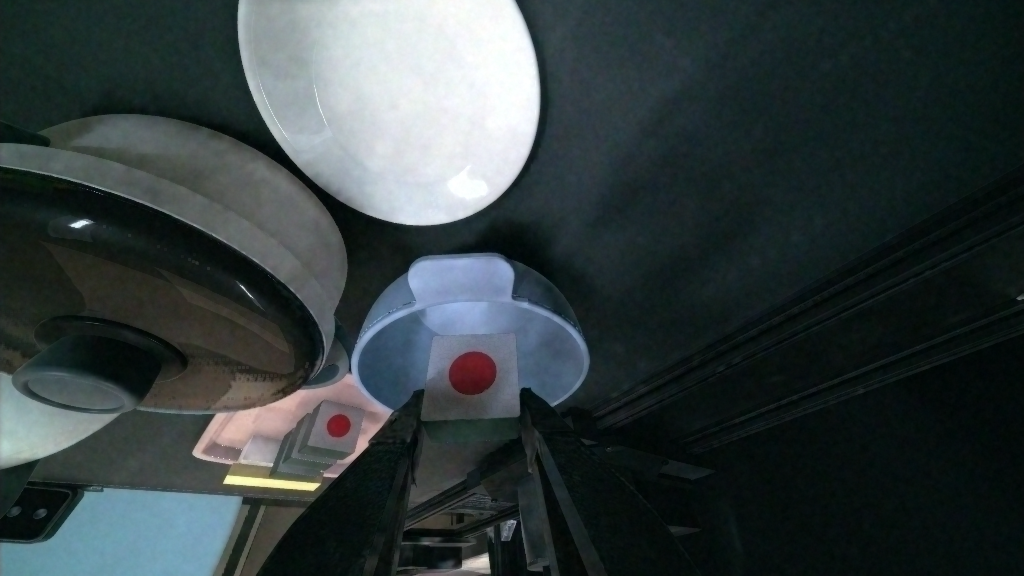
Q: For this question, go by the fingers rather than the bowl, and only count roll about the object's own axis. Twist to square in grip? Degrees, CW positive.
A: +6°
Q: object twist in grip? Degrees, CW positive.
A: -6°
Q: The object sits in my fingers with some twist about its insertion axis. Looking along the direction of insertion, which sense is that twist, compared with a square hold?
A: Counterclockwise
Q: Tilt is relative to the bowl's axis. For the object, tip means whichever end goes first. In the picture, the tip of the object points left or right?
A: right
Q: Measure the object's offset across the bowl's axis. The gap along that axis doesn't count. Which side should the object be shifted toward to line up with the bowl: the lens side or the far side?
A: the far side
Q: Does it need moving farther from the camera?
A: Yes.
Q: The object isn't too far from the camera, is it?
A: No, it isn't.
